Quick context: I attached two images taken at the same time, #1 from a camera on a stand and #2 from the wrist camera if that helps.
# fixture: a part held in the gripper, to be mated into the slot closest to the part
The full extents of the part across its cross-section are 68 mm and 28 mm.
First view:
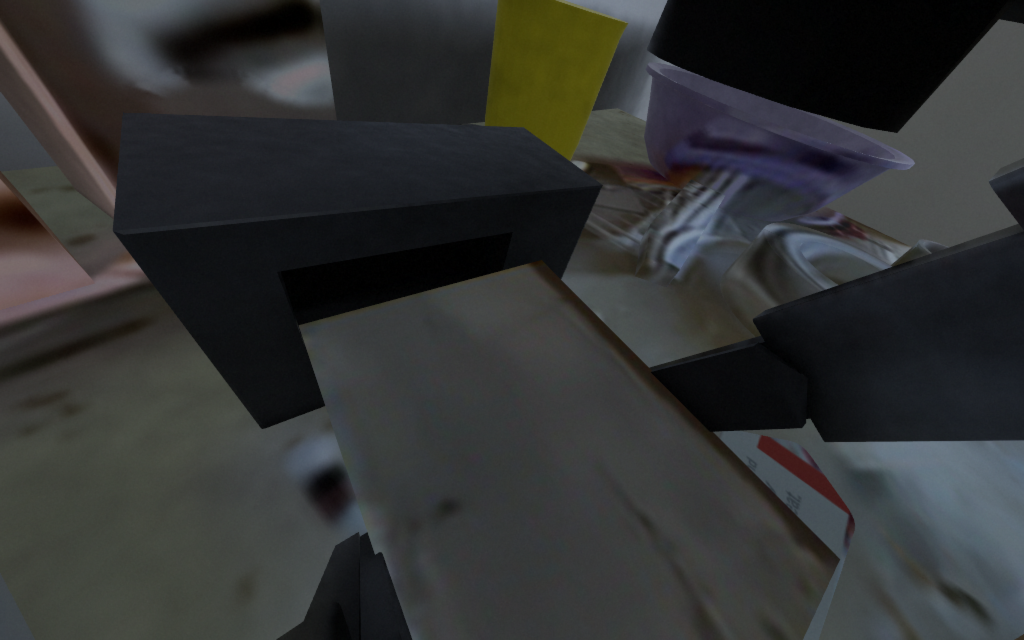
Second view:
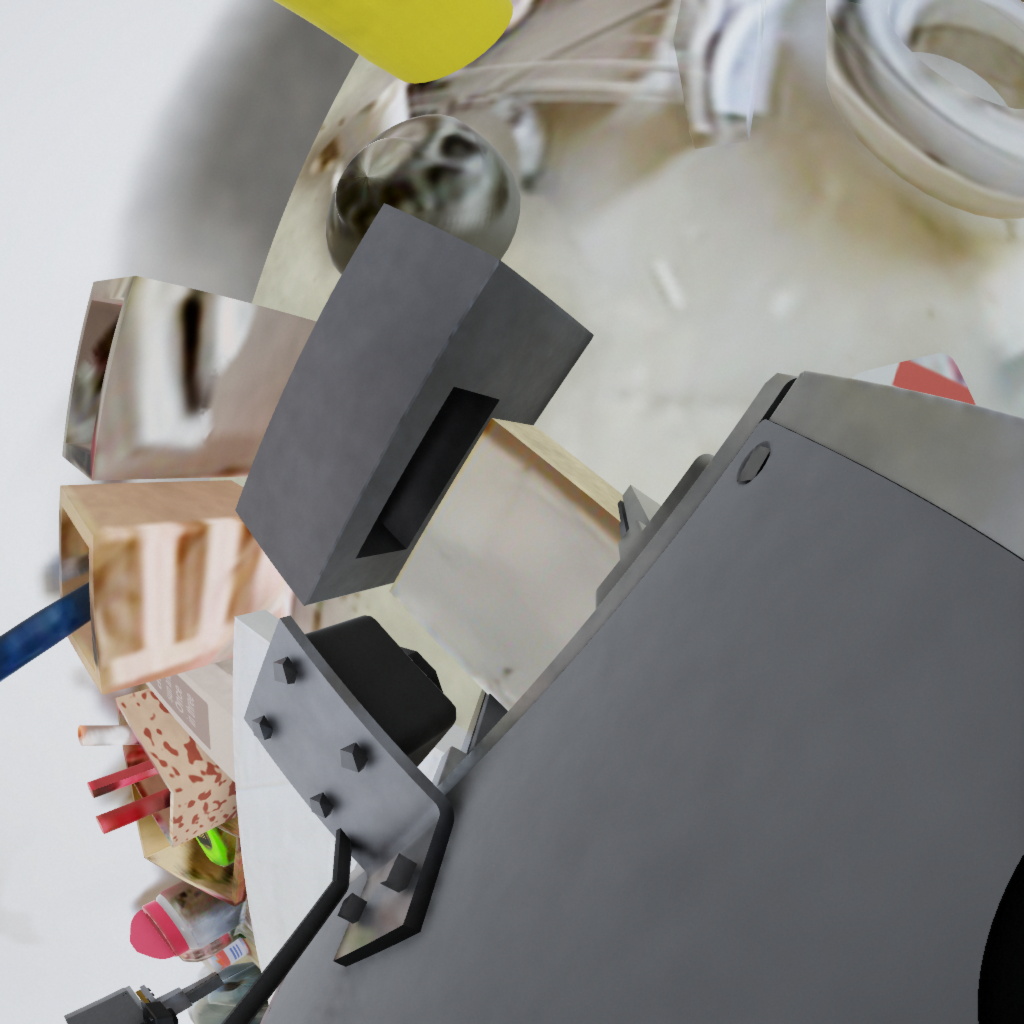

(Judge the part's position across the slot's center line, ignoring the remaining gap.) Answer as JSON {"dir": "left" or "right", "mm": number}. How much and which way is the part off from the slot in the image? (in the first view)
{"dir": "right", "mm": 0.8}
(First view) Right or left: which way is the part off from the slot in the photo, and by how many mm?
Right, 0.8 mm
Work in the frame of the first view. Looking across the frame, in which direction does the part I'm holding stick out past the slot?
To the right.
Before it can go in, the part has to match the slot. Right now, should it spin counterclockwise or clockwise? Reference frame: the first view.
clockwise
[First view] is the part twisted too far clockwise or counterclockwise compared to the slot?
counterclockwise
